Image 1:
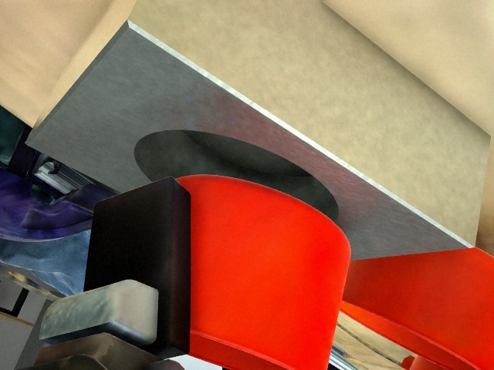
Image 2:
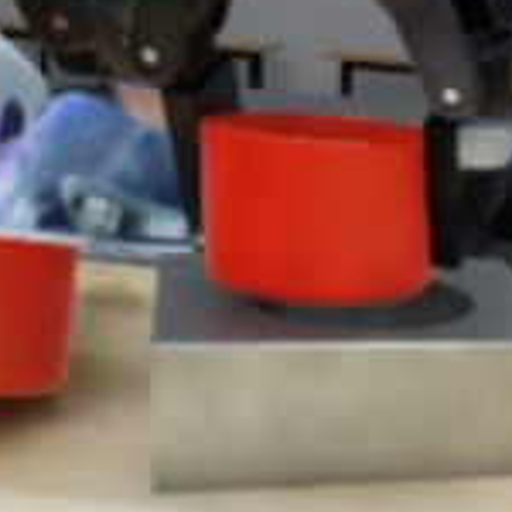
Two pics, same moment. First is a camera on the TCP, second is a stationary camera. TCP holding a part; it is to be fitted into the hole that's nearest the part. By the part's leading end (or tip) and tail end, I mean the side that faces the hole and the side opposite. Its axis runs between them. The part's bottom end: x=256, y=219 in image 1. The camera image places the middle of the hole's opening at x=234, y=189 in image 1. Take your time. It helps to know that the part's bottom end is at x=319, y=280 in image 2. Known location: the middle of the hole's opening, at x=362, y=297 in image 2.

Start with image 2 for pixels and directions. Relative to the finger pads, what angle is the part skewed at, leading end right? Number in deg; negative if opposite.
+1

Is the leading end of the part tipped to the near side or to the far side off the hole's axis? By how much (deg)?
0°

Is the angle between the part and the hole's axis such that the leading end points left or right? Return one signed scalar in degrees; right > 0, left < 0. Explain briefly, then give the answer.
Leading end at x=319, y=280
30 mm back along its center line: x=325, y=149
If it were straight, that would be at x=324, y=149
The difference has a component of 0.9 px right
At about 4.57 px/mm, that's 0.9 / 4.57 = 0.2 mm
Its tail end leans asin(0.2 / 30) = 0° that way
=> 0
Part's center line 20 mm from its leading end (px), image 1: x=231, y=292
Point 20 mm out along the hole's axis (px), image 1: x=208, y=263
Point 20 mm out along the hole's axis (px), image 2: x=366, y=212
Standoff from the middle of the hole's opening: 3.5 mm
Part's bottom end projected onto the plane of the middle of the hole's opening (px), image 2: x=319, y=294
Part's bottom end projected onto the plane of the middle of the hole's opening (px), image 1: x=260, y=207

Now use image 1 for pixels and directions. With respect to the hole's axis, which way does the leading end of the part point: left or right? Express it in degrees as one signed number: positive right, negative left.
+1
